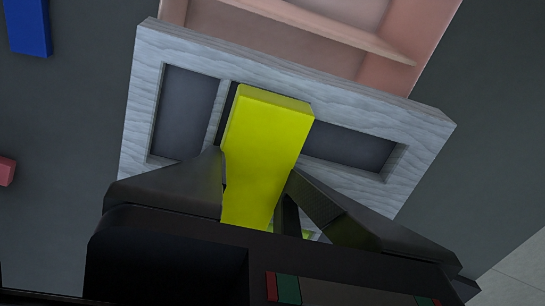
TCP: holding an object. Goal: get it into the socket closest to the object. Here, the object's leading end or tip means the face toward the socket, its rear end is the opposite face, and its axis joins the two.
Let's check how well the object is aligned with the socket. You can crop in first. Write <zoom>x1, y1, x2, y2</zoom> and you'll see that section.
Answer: <zoom>110, 16, 400, 306</zoom>
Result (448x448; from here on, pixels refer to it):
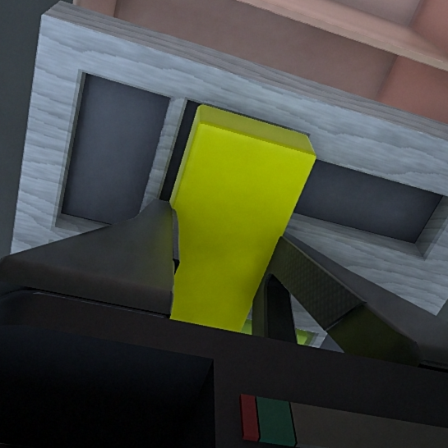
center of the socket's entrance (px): (213, 217)
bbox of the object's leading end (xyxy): [143, 101, 309, 305]
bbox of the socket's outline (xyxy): [131, 98, 309, 309]
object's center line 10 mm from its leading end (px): (221, 236)
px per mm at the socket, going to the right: 3.6
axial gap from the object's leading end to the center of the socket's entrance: 2.7 mm
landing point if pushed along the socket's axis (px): (220, 210)
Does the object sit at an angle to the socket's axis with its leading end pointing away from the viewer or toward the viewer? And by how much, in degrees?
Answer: 1 degree away
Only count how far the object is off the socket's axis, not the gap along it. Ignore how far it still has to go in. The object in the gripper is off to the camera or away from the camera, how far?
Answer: To the camera, 2.1 mm.
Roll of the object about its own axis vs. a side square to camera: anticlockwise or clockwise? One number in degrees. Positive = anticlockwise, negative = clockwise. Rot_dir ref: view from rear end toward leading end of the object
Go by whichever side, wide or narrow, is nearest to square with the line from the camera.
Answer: -20
